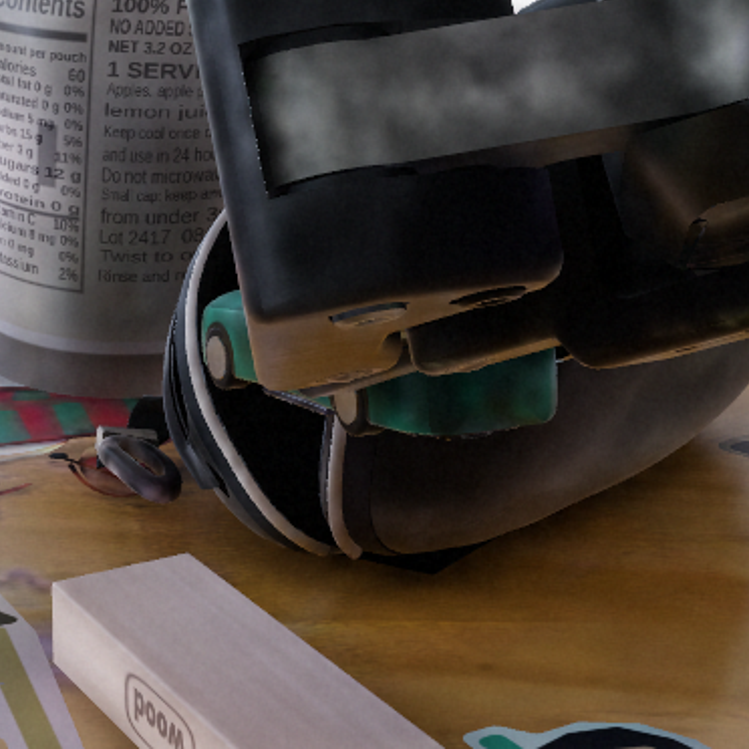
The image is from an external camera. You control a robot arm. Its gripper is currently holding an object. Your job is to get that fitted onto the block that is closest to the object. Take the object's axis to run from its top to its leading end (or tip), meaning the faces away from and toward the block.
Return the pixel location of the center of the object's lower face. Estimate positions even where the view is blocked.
(365, 403)
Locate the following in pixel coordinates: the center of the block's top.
(235, 660)
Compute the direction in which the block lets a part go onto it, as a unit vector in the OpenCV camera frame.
[-0.03, 0.95, 0.30]
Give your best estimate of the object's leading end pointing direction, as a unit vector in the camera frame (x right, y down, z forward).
[0.04, 0.98, 0.18]
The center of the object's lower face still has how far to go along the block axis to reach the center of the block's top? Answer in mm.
35.2 mm
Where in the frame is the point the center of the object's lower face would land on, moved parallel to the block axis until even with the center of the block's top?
(357, 625)
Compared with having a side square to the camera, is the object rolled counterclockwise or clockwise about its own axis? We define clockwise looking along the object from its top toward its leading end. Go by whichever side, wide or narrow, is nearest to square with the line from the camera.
Counterclockwise
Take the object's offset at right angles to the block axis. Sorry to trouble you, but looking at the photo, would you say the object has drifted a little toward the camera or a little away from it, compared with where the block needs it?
away
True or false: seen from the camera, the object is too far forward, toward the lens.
False
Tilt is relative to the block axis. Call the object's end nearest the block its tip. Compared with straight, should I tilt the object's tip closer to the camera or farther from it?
Farther from the camera.
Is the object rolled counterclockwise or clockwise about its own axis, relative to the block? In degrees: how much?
Clockwise, 5°
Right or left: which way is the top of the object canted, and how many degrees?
Left, 4 degrees
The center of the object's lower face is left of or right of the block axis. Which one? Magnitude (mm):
Right, 17.7 mm
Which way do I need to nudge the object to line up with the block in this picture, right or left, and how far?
Left, 17.7 mm
